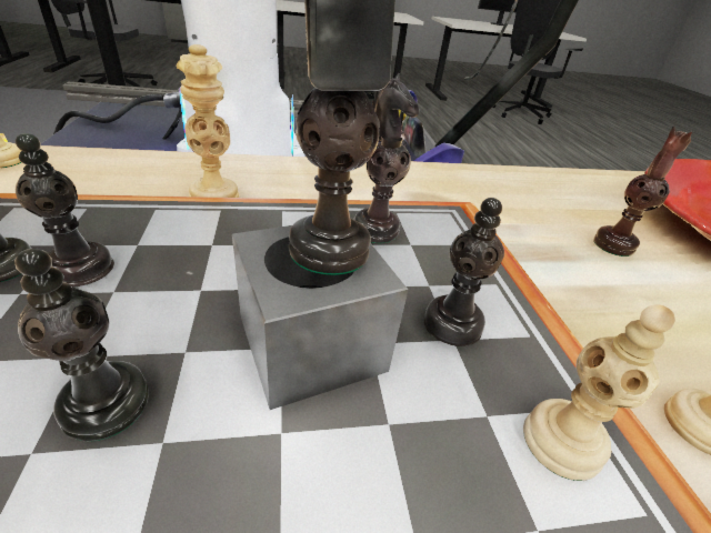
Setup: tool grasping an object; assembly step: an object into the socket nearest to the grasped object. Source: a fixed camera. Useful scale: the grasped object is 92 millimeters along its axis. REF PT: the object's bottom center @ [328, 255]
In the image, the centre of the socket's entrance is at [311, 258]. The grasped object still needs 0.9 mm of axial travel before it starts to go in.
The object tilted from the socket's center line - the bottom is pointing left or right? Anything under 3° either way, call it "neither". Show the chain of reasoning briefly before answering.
Bottom at [328, 255]
50 mm back along its center line: [340, 115]
If it were straight, that would be at [338, 119]
The difference has a component of 3.0 px right
At about 3.31 px/mm, that's 3.0 / 3.31 = 0.9 mm
Its upper end leans asin(0.9 / 50) = 1° that way, so its bottom points left
Final answer: neither
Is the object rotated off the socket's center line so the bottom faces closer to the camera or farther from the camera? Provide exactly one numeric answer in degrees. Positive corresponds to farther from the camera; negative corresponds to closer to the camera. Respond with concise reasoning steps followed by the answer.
Bottom at [328, 255]
50 mm back along its center line: [340, 115]
If it were straight, that would be at [338, 119]
The difference has a component of 5.0 px farther from the camera
At about 1.01 px/mm, that's 5.0 / 1.01 = 5.0 mm
Its upper end leans asin(5.0 / 50) = 6° that way, so its bottom points closer to the camera
Final answer: -6
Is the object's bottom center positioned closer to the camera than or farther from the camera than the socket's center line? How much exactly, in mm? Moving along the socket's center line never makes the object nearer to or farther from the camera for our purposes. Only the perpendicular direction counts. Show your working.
Bottom at [328, 255], socket at [311, 258]
Gap along the axis ≈ 0.9 mm
Pushed straight in, it lands at [328, 257]
Its miss has a component of 2.3 px farther from the camera
Scale that way ≈ 1.58 px/mm
Offset = 2.3 / 1.58 = 1.5 mm
Final answer: Farther, 1.5 mm
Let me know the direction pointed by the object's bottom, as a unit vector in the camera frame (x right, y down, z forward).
[-0.11, 0.85, 0.52]
